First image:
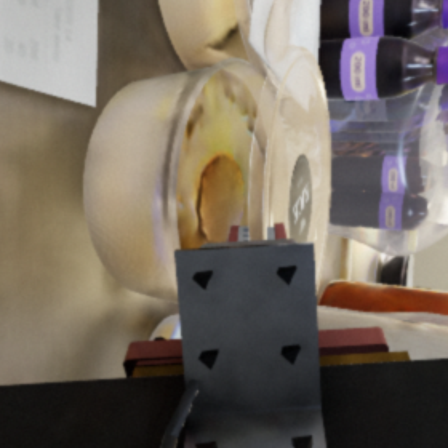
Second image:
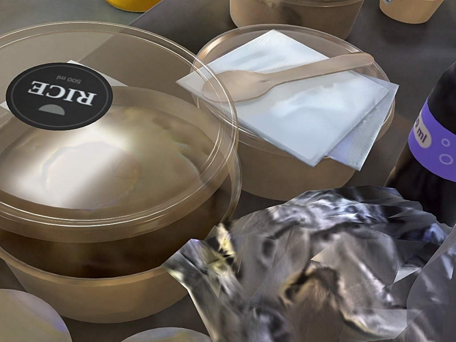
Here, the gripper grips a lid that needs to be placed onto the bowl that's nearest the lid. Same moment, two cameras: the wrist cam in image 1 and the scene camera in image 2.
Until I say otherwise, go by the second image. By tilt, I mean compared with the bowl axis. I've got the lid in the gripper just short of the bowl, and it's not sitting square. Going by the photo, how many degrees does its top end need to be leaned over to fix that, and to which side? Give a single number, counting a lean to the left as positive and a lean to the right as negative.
4°
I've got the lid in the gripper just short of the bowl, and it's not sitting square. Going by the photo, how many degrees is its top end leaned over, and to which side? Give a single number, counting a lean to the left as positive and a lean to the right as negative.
-4°
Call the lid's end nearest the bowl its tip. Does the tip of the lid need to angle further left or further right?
Further right
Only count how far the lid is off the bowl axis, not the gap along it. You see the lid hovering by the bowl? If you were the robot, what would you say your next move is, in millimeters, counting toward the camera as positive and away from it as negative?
+5.6 mm
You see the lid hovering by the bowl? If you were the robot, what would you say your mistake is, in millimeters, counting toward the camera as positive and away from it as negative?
-5.6 mm
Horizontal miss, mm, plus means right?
-5.7 mm
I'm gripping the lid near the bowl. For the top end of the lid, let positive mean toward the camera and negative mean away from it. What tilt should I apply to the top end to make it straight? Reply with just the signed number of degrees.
-3
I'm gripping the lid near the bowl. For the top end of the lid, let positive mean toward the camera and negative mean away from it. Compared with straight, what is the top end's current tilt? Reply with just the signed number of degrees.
3
